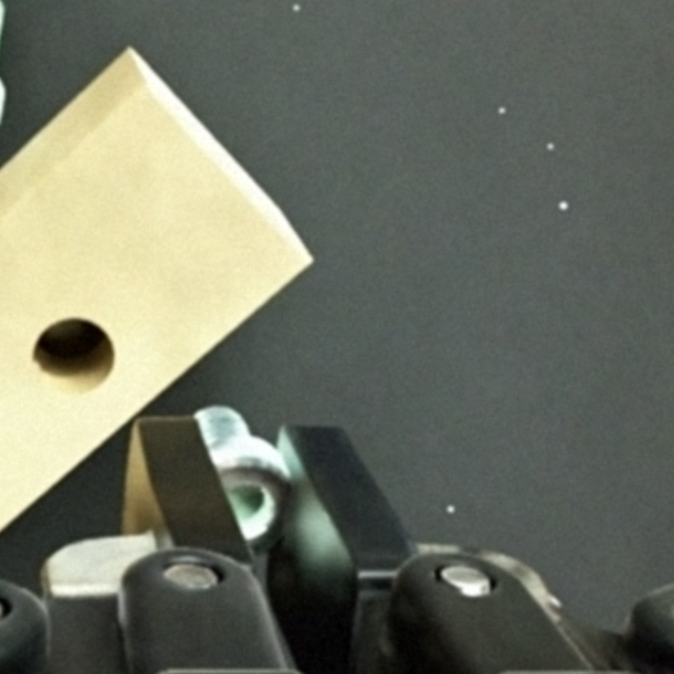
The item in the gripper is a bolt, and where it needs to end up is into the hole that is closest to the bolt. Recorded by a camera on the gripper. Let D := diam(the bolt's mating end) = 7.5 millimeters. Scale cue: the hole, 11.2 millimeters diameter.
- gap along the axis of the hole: 18.0 mm
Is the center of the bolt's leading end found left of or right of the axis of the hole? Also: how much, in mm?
right, 15.4 mm
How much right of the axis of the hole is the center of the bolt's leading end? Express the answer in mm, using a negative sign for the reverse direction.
15.4
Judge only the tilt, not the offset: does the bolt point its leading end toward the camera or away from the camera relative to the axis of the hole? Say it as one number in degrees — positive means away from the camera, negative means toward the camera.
4
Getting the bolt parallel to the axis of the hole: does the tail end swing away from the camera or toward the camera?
away
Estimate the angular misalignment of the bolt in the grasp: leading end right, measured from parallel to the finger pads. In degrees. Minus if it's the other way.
2
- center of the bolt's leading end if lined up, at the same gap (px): [81, 409]
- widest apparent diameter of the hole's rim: 84 px
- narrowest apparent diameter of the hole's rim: 77 px
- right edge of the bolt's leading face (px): [245, 428]
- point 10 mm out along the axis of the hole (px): [77, 384]
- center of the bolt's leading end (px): [216, 435]
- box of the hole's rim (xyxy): [32, 317, 115, 395]
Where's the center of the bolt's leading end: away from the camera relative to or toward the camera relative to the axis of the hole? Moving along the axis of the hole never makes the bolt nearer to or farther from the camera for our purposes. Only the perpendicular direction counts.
away
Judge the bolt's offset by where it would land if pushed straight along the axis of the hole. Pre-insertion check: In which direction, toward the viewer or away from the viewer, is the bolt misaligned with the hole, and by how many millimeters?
Away from the viewer, 7.9 mm
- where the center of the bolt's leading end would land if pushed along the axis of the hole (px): [197, 381]
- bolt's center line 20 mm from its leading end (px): [239, 496]
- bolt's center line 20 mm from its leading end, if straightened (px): [241, 508]
